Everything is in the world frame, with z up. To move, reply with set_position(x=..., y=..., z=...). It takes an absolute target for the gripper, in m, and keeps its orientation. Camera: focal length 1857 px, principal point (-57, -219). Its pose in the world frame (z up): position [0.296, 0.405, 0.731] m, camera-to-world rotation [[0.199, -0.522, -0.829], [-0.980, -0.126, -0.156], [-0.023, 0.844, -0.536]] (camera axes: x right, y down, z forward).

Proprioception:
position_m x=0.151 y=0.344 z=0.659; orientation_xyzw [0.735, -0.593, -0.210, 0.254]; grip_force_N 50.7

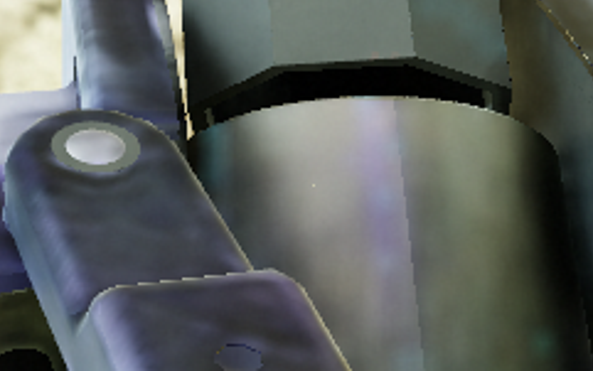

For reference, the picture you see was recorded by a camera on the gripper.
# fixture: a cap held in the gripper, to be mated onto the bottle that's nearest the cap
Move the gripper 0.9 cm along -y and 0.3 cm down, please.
set_position(x=0.151, y=0.335, z=0.656)
